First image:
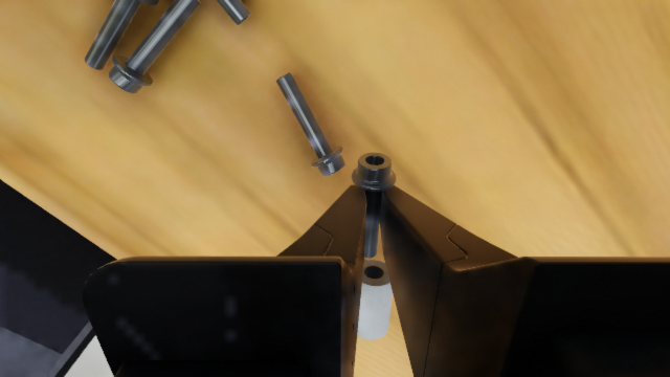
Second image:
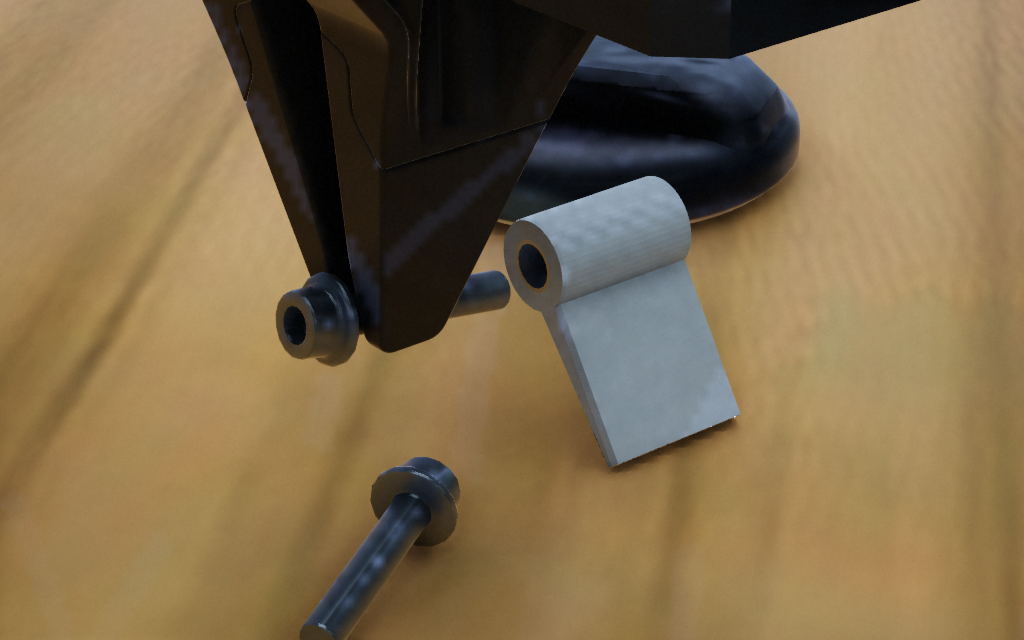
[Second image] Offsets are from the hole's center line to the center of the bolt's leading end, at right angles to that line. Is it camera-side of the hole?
Yes.
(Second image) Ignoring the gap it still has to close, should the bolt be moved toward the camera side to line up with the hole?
No
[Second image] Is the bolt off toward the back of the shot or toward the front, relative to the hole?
Toward the front
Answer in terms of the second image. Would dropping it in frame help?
No
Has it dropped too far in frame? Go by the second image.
Yes
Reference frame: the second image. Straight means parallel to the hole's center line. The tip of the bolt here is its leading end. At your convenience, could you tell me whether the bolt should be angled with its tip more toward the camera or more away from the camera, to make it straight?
Toward
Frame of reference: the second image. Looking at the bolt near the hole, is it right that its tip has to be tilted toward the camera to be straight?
Yes
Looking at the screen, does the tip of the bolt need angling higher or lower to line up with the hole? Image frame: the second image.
Higher
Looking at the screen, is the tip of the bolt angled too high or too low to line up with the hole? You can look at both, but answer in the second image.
Too low
